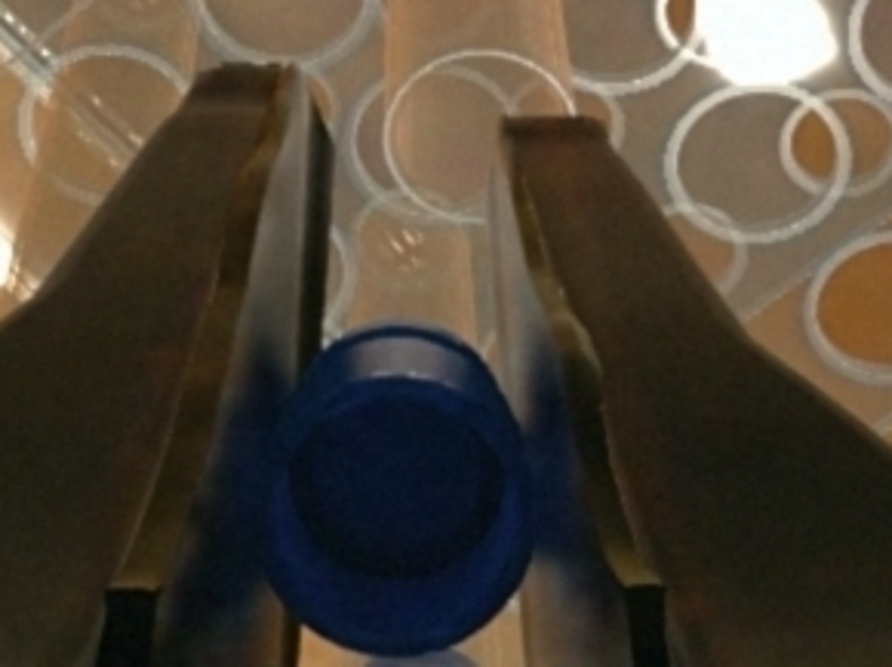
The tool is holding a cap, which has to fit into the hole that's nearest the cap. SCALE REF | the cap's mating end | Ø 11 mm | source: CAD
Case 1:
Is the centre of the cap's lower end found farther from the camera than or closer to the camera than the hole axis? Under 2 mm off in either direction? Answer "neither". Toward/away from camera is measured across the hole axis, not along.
neither
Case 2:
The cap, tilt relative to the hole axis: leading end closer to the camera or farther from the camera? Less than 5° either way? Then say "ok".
Farther
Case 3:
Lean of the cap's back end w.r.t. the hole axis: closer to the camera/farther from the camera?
Closer
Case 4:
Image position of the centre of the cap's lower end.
(399, 417)
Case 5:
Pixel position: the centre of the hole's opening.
(481, 136)
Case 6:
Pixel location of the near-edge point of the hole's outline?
(480, 54)
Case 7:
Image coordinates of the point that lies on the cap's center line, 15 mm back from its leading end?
(395, 507)
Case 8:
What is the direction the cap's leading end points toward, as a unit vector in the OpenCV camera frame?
[0.01, -0.03, 1.00]
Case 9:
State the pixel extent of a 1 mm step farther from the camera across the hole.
14.2
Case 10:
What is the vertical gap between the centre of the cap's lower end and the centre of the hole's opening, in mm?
28.3 mm
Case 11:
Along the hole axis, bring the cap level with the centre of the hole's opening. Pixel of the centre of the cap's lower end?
(402, 139)
